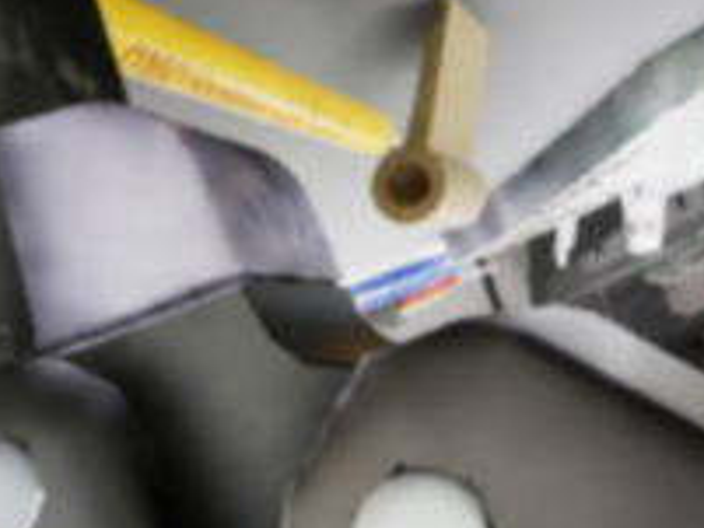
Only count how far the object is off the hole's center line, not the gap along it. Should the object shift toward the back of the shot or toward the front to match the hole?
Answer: Toward the front
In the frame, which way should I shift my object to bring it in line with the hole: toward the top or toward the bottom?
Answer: bottom
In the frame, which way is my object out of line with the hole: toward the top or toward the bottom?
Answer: top
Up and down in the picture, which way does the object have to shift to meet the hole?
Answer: Down
